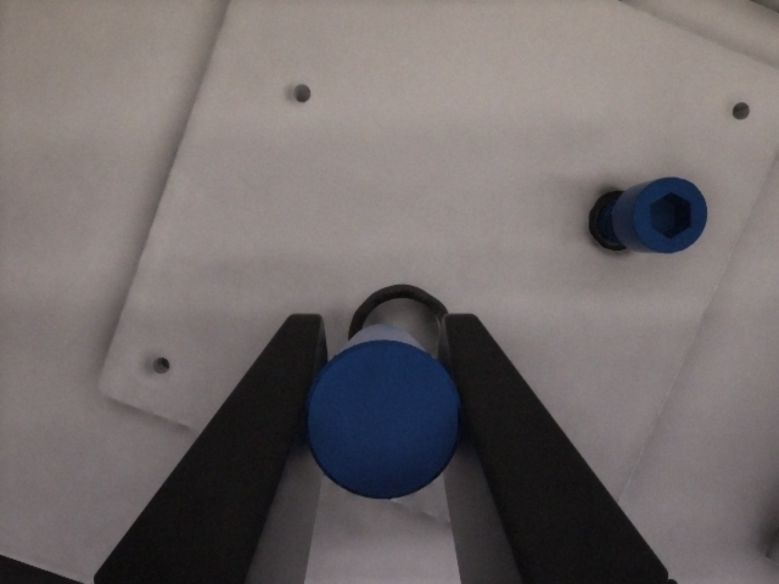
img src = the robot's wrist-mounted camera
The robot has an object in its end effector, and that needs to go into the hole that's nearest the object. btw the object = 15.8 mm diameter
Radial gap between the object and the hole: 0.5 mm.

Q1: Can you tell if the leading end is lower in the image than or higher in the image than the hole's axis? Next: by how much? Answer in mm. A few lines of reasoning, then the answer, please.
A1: Leading end at (382, 363), hole at (402, 339)
Gap along the axis ≈ 4.1 mm
Pushed straight in, it lands at (382, 359)
Its miss has a component of 19.9 px toward the bottom of the picture
Scale that way ≈ 4.8 px/mm
Offset = 19.9 / 4.8 = 4.1 mm
So: 4.1 mm lower
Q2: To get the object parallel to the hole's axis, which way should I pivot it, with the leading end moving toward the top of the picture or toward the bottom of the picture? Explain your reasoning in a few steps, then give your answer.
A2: Leading end at (382, 363)
30 mm back along its center line: (382, 388)
If it were straight, that would be at (382, 414)
The difference has a component of 26.0 px toward the top of the picture
At about 7.08 px/mm, that's 26.0 / 7.08 = 3.7 mm
Its back end leans asin(3.7 / 30) = 7° that way, so its leading end points toward the bottom of the picture
So: Up
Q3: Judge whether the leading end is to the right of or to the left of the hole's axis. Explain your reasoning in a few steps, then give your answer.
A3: Leading end at (382, 363), hole at (402, 339)
Gap along the axis ≈ 4.1 mm
Pushed straight in, it lands at (382, 359)
Its miss has a component of 19.6 px left
Scale that way ≈ 4.88 px/mm
Offset = 19.6 / 4.88 = 4.0 mm
So: Left
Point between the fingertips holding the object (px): (376, 338)
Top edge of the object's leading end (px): (382, 323)
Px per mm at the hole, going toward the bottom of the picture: 4.8
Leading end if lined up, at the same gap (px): (402, 343)
